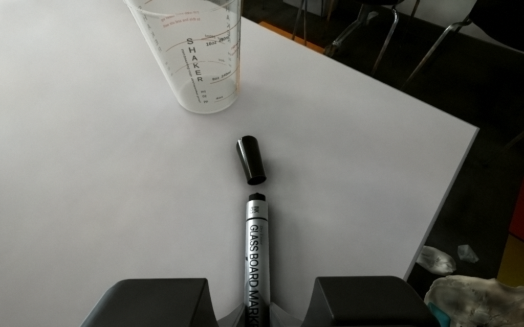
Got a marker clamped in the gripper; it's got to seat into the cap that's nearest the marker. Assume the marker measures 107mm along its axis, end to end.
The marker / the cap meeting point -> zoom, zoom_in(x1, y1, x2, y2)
zoom_in(210, 160, 310, 260)
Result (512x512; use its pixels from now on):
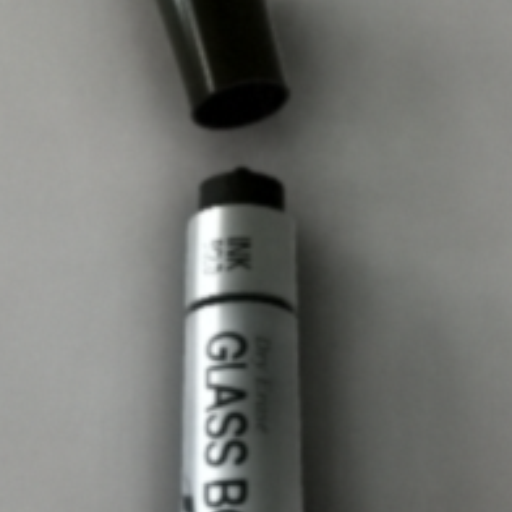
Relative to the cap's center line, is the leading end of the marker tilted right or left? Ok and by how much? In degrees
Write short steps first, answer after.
Leading end at (241, 167)
30 mm back along its center line: (241, 360)
If it were straight, that would be at (291, 355)
The difference has a component of 49.1 px left
At about 7.05 px/mm, that's 49.1 / 7.05 = 7.0 mm
Its tail end leans asin(7.0 / 30) = 13° that way, so its leading end points right
So: 13 degrees right
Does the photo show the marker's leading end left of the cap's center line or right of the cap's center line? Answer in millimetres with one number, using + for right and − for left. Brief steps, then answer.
Leading end at (241, 167), cap at (241, 105)
Gap along the axis ≈ 9.2 mm
Pushed straight in, it lands at (227, 115)
Its miss has a component of 15.7 px left
Scale that way ≈ 6.3 px/mm
Offset = 15.7 / 6.3 = 2.5 mm
So: -2.5
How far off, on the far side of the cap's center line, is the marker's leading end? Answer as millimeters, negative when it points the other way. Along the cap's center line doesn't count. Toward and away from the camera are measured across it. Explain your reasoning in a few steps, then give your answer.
Leading end at (241, 167), cap at (241, 105)
Gap along the axis ≈ 9.2 mm
Pushed straight in, it lands at (227, 115)
Its miss has a component of 6.5 px farther from the camera
Scale that way ≈ 2.71 px/mm
Offset = 6.5 / 2.71 = 2.4 mm
So: +2.4
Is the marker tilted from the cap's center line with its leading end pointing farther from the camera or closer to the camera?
farther
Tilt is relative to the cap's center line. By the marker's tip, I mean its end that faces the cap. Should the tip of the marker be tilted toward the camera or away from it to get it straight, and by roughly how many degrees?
Toward the camera, 4°
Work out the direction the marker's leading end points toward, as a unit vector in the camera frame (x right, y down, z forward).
[-0.01, -0.84, 0.54]
